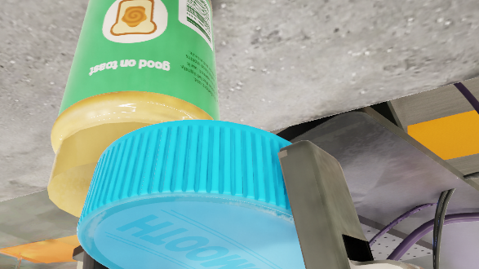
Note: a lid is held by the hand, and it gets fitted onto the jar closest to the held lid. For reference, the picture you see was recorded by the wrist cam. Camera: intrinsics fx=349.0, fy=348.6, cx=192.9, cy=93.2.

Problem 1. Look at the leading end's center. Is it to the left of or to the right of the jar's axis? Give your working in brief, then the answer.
Leading end at (205, 189), jar at (135, 199)
Gap along the axis ≈ 7.8 mm
Pushed straight on, it lands at (205, 168)
Its miss has a component of 68.3 px to the right
Scale that way ≈ 2.72 px/mm
Offset = 68.3 / 2.72 = 25.1 mm
Answer: Right

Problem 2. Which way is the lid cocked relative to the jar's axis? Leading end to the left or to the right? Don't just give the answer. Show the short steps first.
Leading end at (205, 189)
20 mm back along its center line: (202, 253)
If it were straight, that would be at (208, 255)
The difference has a component of 6.7 px to the left
At about 3.45 px/mm, that's 6.7 / 3.45 = 1.9 mm
Its tail end leans asin(1.9 / 20) = 5° that way, so its leading end points to the right
Answer: Right

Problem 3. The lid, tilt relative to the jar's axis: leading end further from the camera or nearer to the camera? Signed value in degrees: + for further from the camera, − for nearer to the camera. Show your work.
If it were straight, the lid would be seen about 67° from end-on
It's seen about 61° from end-on
Its tail end leans 67 - 61 = 6° nearer to the camera, so its leading end points further from the camera
Answer: 6

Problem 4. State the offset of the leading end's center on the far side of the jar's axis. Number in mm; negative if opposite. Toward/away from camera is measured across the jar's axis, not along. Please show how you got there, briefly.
Leading end at (205, 189), jar at (135, 199)
Gap along the axis ≈ 7.8 mm
Pushed straight on, it lands at (205, 168)
Its miss has a component of 31.9 px nearer to the camera
Scale that way ≈ 1.14 px/mm
Offset = 31.9 / 1.14 = 28.0 mm
Answer: -28.0
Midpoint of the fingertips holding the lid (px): (194, 170)
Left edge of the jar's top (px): (49, 198)
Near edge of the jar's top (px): (129, 159)
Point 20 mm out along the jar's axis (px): (130, 252)
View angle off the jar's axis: 68°
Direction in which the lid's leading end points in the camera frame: [0.07, -0.71, 0.70]
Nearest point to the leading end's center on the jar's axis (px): (133, 219)
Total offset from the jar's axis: 37.5 mm
